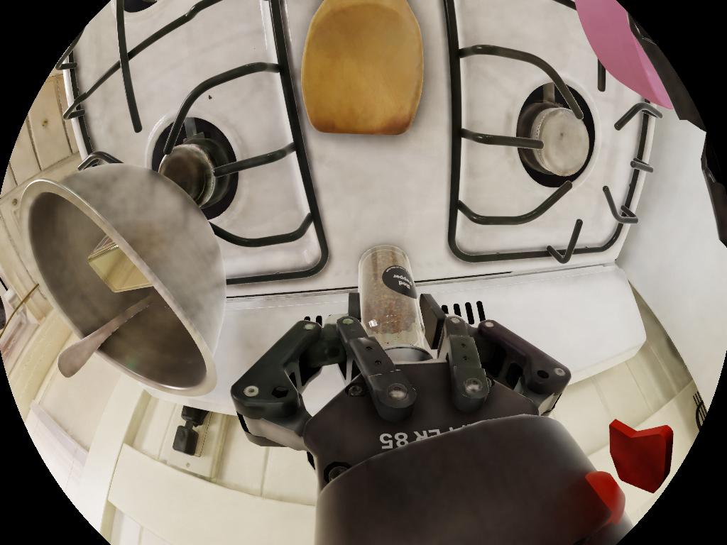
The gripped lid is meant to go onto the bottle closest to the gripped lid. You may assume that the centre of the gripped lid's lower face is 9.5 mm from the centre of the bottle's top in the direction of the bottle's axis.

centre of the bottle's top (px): x=393, y=357
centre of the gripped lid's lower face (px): x=395, y=371
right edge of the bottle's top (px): x=425, y=354
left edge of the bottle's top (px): x=360, y=360
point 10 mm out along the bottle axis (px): x=394, y=372
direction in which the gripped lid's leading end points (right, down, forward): [-0.04, -0.48, 0.88]
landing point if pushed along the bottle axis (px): x=394, y=358
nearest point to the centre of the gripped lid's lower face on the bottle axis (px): x=394, y=371
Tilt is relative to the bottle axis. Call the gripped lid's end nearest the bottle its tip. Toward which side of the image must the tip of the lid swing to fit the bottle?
Right
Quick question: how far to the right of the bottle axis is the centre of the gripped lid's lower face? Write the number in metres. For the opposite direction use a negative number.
+0.0005
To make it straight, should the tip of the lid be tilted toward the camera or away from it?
The tip should be tilted 9° toward the camera.
